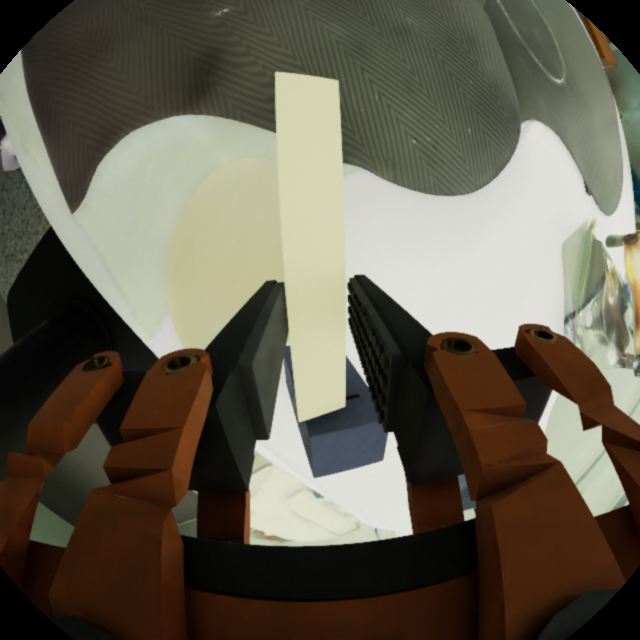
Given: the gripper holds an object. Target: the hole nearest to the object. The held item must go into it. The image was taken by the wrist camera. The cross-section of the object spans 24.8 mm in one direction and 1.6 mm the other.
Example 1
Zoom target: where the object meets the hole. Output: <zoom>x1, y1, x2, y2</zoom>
<zoom>170, 230, 450, 510</zoom>
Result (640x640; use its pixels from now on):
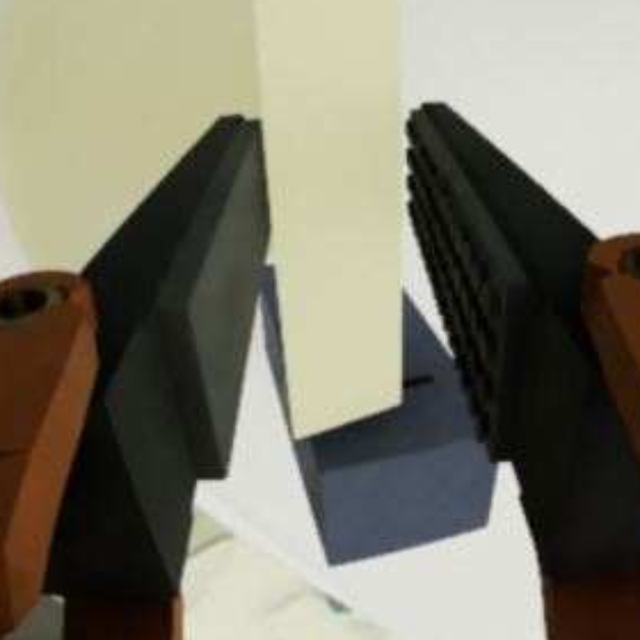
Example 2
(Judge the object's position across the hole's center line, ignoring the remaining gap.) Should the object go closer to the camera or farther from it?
Farther
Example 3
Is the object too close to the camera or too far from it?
Too close
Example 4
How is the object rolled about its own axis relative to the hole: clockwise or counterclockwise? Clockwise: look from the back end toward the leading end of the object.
Counterclockwise
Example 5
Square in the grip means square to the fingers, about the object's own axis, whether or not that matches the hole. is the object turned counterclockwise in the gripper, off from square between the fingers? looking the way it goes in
yes
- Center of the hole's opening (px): (381, 389)
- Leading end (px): (348, 420)
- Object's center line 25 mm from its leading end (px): (344, 324)
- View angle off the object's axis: 48 deg
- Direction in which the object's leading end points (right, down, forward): [0.04, 0.92, 0.38]
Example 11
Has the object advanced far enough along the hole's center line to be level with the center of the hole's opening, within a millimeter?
No
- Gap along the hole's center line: 3.5 mm
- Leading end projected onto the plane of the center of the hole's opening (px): (348, 432)
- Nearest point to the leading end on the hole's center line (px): (381, 377)
